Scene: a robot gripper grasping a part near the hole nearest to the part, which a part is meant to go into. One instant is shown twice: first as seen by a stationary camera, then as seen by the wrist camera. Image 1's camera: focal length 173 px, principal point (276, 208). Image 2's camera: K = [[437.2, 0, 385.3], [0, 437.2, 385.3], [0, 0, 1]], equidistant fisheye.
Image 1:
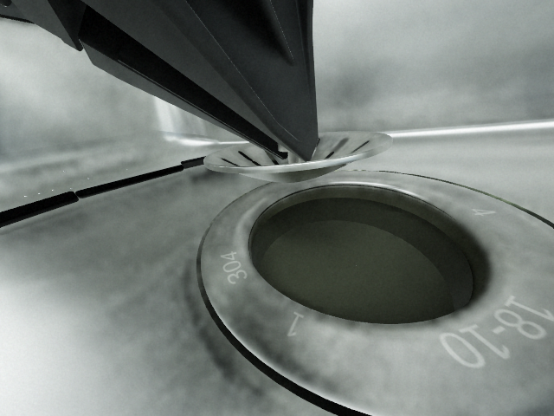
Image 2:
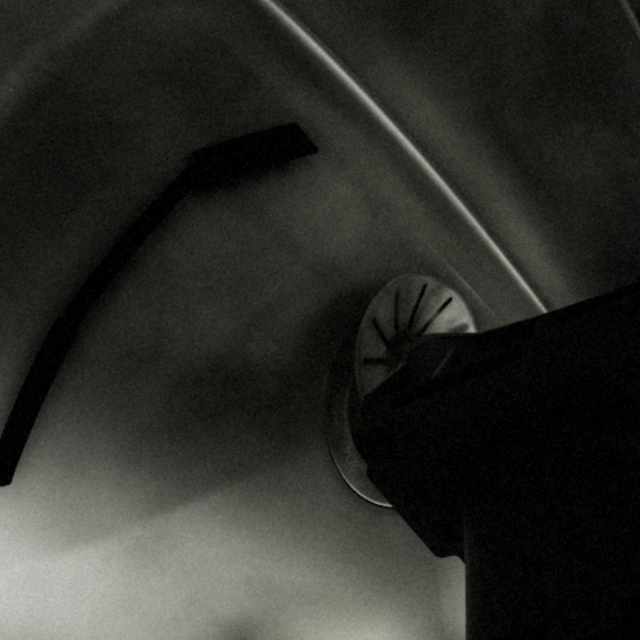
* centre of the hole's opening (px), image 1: (342, 210)
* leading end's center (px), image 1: (294, 176)
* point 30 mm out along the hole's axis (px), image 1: (346, 132)
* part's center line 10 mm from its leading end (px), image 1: (292, 157)
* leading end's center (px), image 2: (405, 359)
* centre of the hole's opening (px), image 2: (418, 404)
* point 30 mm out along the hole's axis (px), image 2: (460, 411)
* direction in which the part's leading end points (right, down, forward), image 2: [-0.65, -0.08, 0.76]
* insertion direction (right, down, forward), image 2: [-0.64, -0.08, 0.77]
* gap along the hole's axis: 9.0 mm
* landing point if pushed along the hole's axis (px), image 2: (393, 358)
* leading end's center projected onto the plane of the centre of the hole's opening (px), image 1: (295, 191)
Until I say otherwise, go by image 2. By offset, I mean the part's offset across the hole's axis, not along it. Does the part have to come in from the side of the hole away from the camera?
No
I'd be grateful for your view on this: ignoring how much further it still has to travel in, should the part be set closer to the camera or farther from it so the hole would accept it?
farther
